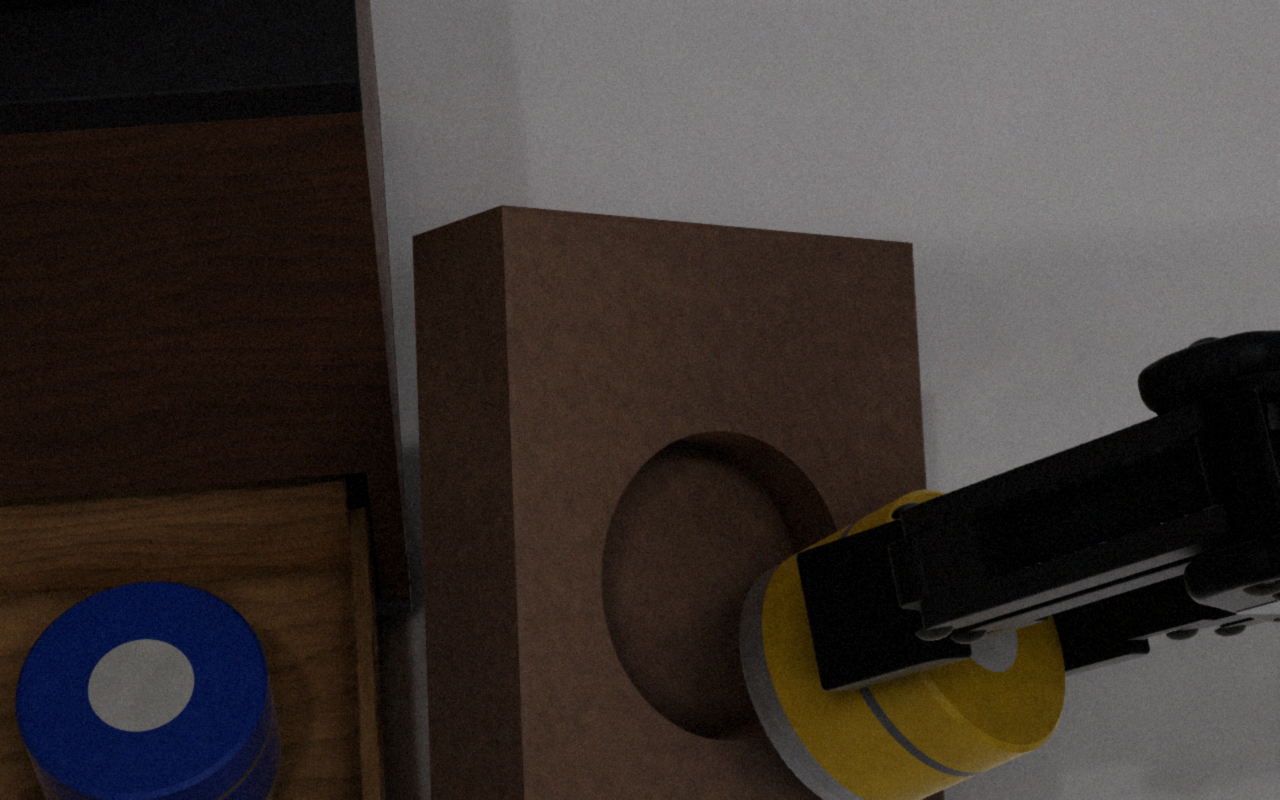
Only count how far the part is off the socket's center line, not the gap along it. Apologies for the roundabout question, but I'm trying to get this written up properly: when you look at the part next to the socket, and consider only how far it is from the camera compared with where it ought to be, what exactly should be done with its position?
Move it closer to the camera
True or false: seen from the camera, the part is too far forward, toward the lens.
False
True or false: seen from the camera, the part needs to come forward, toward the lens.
True
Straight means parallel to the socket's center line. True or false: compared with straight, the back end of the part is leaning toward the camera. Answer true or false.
false
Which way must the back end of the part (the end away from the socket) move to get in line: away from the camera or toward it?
Toward it
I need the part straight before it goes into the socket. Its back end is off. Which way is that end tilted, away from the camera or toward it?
Away from the camera.
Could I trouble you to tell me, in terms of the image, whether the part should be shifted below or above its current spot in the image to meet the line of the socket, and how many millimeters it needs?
Above, 15.5 mm
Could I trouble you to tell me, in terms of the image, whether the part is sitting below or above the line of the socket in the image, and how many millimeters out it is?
Below, 15.5 mm
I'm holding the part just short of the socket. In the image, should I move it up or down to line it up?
up
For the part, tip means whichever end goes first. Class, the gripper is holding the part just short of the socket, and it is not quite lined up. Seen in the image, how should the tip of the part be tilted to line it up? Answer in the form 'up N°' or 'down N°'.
up 18.9°
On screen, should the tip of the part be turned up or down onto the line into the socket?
up
